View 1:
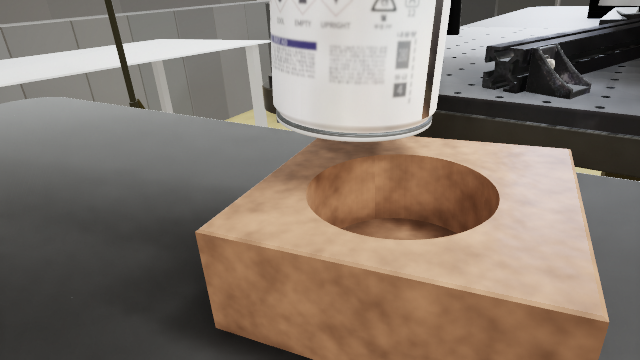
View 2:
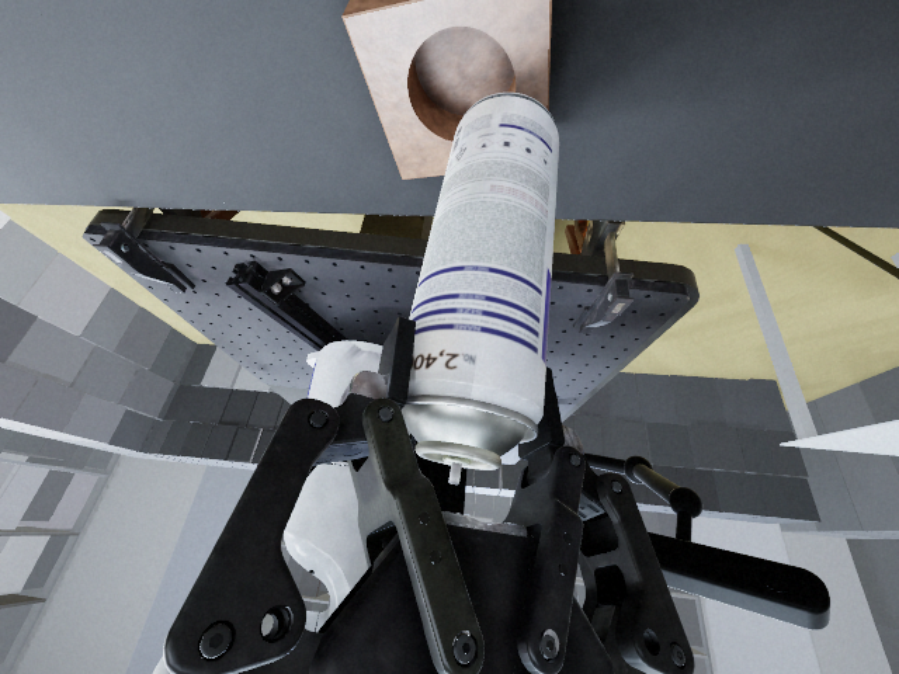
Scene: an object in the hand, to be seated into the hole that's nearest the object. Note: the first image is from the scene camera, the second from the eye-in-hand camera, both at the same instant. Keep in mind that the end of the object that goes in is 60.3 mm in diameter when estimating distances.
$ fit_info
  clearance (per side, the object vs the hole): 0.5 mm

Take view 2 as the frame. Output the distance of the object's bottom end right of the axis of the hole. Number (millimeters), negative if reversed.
28.8

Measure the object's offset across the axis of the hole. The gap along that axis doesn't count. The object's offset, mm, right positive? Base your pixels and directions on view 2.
28.8 mm

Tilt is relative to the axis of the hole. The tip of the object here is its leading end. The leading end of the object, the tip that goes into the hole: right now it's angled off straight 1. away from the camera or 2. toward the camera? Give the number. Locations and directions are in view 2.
2

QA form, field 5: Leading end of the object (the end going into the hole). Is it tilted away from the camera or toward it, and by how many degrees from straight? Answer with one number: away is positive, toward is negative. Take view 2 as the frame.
-2°

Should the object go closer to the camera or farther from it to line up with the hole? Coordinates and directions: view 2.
Closer

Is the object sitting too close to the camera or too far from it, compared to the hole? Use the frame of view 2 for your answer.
Too far

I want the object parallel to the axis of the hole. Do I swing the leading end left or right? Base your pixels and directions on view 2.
Left
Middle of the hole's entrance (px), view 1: (398, 188)
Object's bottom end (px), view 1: (353, 116)
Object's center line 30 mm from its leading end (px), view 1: (357, 33)
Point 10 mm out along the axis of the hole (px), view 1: (399, 160)
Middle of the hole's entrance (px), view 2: (460, 92)
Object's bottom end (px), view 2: (506, 143)
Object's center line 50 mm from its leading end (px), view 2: (496, 205)
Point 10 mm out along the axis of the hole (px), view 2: (459, 102)
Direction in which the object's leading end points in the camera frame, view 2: [0.17, -0.89, 0.43]
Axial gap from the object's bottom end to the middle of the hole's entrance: 16.2 mm
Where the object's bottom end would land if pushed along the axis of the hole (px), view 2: (506, 126)
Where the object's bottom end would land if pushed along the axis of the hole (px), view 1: (354, 155)
